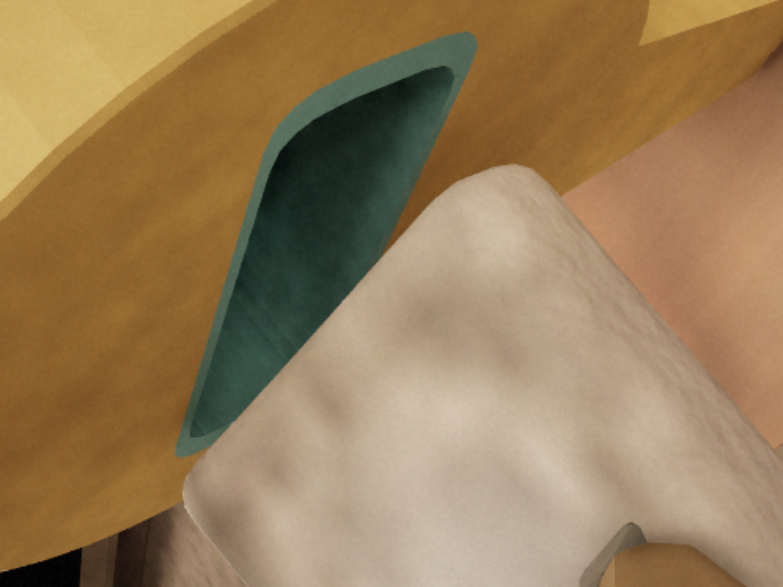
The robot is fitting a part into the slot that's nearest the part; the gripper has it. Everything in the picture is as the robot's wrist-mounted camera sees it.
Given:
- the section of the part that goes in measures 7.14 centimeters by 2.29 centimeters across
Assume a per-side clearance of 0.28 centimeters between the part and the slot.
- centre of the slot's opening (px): (306, 276)
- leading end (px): (330, 326)
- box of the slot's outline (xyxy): [178, 51, 470, 452]
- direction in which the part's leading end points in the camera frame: [-0.64, -0.75, 0.20]
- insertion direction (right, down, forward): [-0.63, -0.71, 0.32]
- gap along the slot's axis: 9 mm
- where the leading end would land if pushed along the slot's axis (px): (293, 280)
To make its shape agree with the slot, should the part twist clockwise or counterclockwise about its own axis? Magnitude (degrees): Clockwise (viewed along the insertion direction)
counterclockwise, 18.6 degrees
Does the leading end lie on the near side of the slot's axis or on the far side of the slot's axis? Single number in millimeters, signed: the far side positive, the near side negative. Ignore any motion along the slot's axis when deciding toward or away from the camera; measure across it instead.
-2
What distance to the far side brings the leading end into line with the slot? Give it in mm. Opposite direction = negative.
+2
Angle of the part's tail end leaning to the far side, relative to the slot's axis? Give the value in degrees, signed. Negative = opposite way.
+7.2
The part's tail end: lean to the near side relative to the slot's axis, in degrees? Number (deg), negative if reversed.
-7.2
